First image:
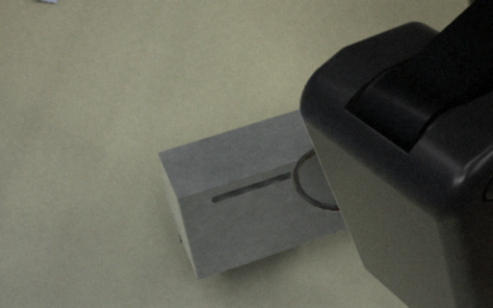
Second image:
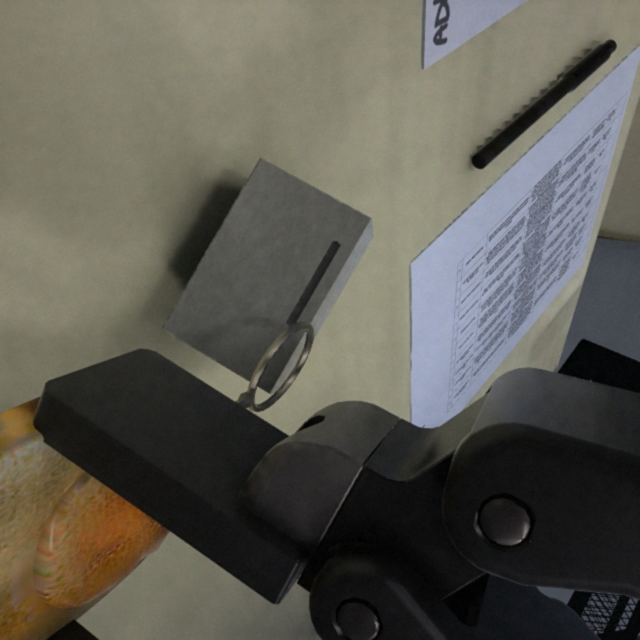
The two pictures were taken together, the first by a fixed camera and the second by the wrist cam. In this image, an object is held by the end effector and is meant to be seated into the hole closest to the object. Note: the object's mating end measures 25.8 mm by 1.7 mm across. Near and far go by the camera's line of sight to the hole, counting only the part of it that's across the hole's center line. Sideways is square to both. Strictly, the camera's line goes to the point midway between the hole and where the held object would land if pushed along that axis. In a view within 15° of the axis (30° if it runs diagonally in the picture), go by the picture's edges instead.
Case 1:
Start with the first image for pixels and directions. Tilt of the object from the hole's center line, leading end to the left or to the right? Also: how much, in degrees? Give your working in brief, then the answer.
Leading end at (304, 154)
10 mm back along its center line: (328, 171)
If it were straight, that would be at (317, 172)
The difference has a component of 10.3 px to the right
At about 3.4 px/mm, that's 10.3 / 3.4 = 3.0 mm
Its back end leans asin(3.0 / 10) = 17° that way, so its leading end points to the left
Final answer: left, 17°
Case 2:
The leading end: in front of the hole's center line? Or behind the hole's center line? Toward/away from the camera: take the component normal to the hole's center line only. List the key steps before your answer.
Leading end at (304, 154), hole at (252, 187)
Gap along the axis ≈ 2.7 mm
Pushed straight in, it lands at (301, 149)
Its miss has a component of 5.5 px toward the viewer
Scale that way ≈ 2.48 px/mm
Offset = 5.5 / 2.48 = 2.2 mm
Final answer: in front
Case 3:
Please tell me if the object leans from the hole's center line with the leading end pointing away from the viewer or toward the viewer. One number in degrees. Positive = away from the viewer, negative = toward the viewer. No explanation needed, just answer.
-18
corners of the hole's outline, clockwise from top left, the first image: (210, 197), (291, 171), (292, 177), (212, 203)
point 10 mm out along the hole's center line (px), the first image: (263, 206)
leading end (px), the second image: (306, 354)
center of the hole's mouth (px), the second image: (313, 283)
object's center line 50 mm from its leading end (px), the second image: (185, 415)
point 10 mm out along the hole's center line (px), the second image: (308, 279)
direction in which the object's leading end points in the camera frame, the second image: [0.45, -0.19, 0.87]
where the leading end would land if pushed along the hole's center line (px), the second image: (307, 354)
